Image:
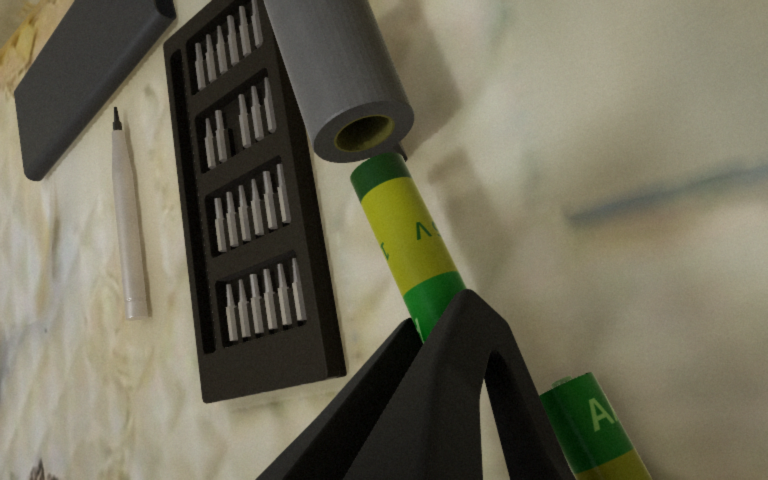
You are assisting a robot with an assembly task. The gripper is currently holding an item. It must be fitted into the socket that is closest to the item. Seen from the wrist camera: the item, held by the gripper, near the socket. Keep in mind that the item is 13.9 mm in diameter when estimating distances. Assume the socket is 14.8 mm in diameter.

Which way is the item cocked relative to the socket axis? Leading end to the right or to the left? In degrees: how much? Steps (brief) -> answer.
Leading end at (376, 168)
30 mm back along its center line: (427, 277)
If it were straight, that would be at (417, 281)
The difference has a component of 9.9 px to the right
At about 4.43 px/mm, that's 9.9 / 4.43 = 2.2 mm
Its tail end leans asin(2.2 / 30) = 4° that way, so its leading end points to the left
=> Left, 4°
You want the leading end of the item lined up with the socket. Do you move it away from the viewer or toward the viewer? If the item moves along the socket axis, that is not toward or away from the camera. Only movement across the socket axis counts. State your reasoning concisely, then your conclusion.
Leading end at (376, 168), socket at (364, 134)
Gap along the axis ≈ 11.3 mm
Pushed straight in, it lands at (362, 130)
Its miss has a component of 4.7 px toward the viewer
Scale that way ≈ 2.01 px/mm
Offset = 4.7 / 2.01 = 2.3 mm
=> Away
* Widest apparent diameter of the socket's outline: 59 px
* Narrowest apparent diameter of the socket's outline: 29 px
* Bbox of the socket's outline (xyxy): [336, 116, 392, 150]
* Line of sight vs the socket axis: 61°
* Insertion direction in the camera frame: [-0.32, -0.89, 0.33]
